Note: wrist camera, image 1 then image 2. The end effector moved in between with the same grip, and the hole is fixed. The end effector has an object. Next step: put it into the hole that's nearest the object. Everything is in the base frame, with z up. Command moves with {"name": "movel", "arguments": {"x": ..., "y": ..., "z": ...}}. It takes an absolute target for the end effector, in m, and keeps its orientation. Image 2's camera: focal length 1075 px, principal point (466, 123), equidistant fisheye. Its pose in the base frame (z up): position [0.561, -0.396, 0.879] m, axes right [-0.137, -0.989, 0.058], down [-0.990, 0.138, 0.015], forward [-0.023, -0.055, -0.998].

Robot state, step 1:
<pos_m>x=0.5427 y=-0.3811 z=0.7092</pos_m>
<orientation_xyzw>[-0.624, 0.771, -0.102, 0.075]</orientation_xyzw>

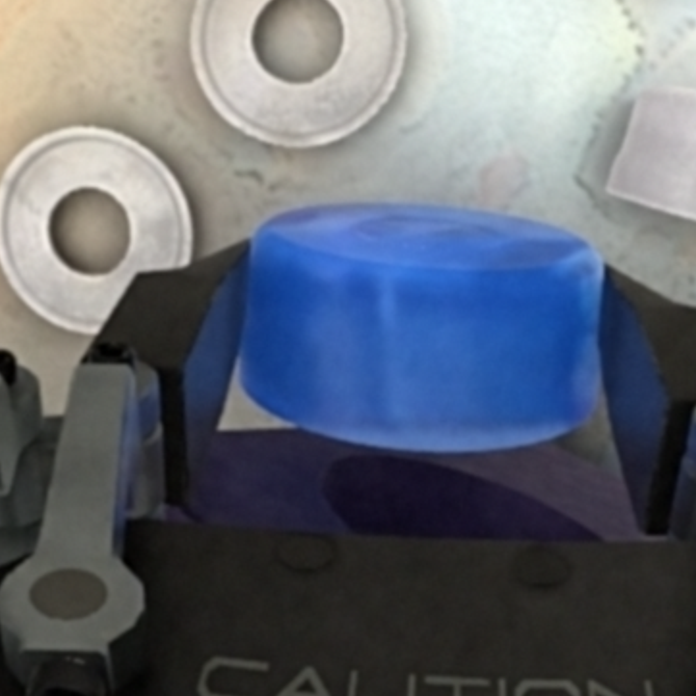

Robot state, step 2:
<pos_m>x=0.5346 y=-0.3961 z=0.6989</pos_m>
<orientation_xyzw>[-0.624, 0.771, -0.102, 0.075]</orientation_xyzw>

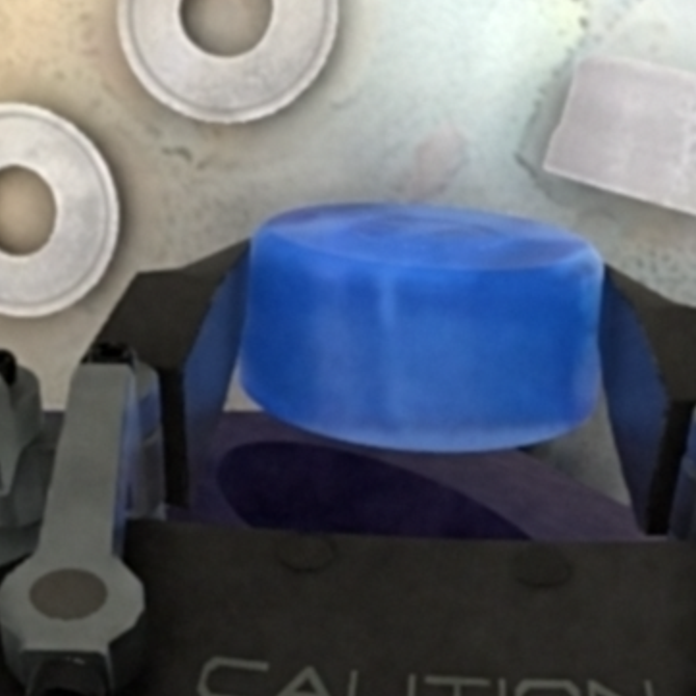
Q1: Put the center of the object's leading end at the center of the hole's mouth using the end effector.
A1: {"name": "movel", "arguments": {"x": 0.5120, "y": -0.3883, "z": 0.7014}}
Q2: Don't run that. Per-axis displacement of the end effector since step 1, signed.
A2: x=-0.0081 y=-0.0150 z=-0.0103
